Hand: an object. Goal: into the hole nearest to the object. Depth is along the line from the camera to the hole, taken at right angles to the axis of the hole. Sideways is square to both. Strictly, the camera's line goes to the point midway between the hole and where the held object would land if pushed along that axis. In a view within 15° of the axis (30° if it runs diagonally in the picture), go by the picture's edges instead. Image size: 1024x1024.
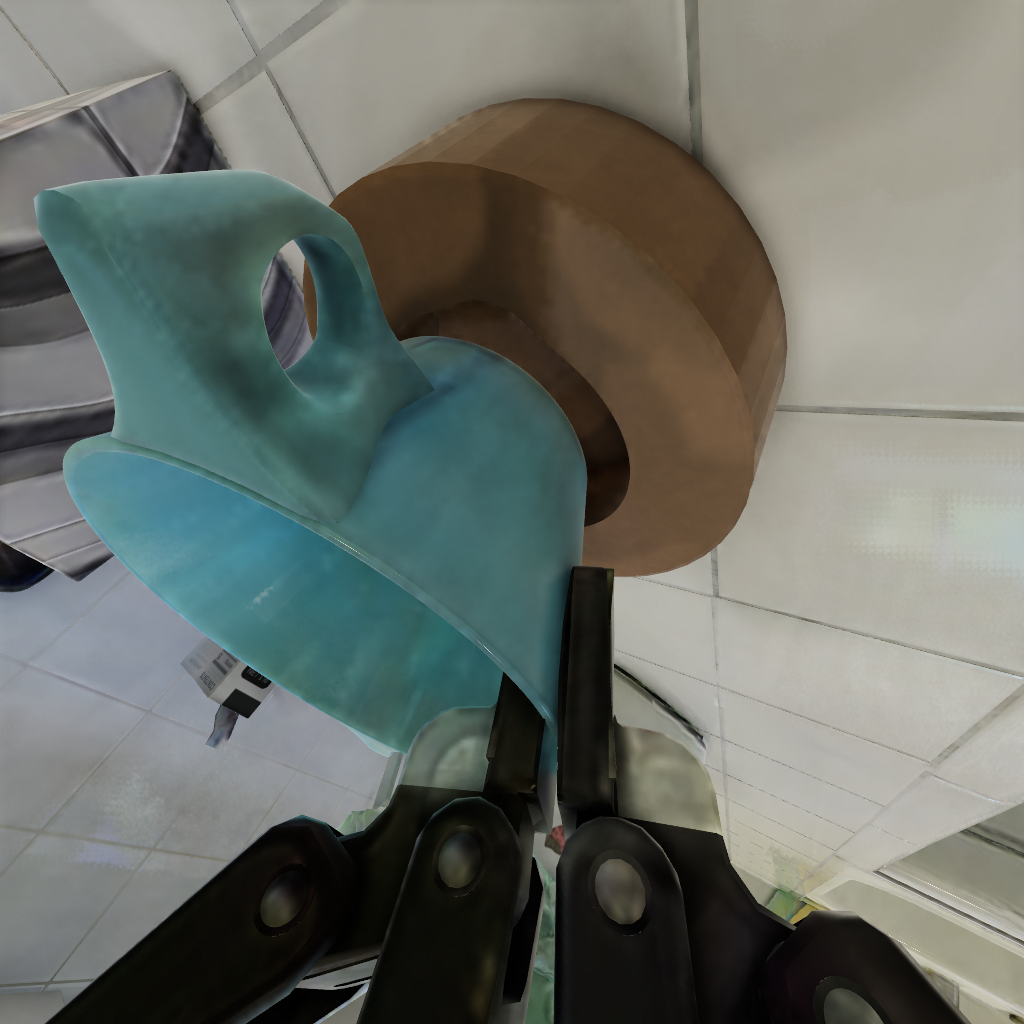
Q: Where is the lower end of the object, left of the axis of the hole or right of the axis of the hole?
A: Left
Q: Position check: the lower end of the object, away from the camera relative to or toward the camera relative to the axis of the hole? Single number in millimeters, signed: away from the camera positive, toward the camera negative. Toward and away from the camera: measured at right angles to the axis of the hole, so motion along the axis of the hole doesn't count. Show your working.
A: Leading end at (471, 452), hole at (498, 440)
Gap along the axis ≈ 12.1 mm
Pushed straight in, it lands at (493, 424)
Its miss has a component of 10.1 px toward the camera
Scale that way ≈ 1.95 px/mm
Offset = 10.1 / 1.95 = 5.2 mm
Answer: -5.2
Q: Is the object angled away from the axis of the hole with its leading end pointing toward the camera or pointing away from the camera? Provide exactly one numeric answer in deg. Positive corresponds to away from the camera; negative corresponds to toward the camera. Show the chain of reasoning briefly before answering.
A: If it were straight, the object would be seen about 58° from end-on
It's seen about 47° from end-on
Its rear end leans 58 - 47 = 11° toward the camera, so its leading end points away from the camera
Answer: 11
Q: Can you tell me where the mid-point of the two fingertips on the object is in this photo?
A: (570, 595)
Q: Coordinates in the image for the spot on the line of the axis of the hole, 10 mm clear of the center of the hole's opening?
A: (481, 463)
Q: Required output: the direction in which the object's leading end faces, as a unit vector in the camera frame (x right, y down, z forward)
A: [0.39, -0.67, 0.63]
